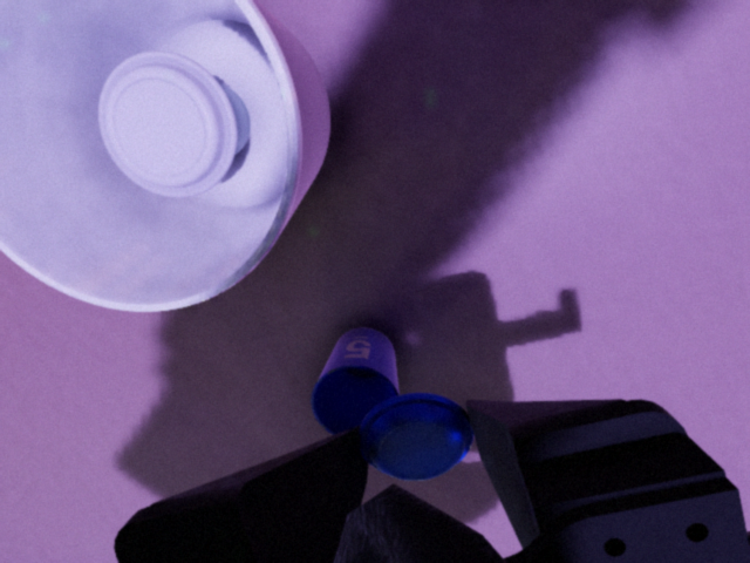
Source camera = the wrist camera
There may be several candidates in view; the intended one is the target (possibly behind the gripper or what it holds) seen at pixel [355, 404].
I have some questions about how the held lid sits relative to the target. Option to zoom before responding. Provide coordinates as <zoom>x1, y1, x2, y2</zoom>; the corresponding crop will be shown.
<zoom>170, 183, 550, 563</zoom>
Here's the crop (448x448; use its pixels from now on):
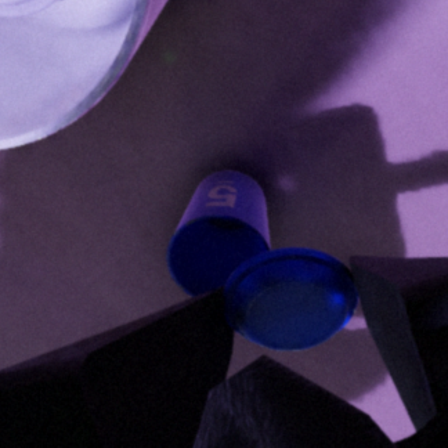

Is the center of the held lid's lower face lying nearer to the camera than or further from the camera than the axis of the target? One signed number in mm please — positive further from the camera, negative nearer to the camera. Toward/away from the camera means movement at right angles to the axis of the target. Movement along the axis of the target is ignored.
5

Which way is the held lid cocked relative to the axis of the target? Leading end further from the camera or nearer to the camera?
Nearer

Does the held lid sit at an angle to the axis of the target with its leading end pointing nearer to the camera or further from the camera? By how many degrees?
Nearer, 8°
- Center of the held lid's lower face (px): (289, 296)
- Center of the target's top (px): (218, 261)
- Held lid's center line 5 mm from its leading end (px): (291, 310)
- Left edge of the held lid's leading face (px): (221, 295)
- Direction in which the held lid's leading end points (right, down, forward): [-0.03, -0.49, 0.87]
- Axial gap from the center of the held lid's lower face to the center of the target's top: 6 mm
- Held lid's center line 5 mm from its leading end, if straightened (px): (289, 308)
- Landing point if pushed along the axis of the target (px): (289, 282)
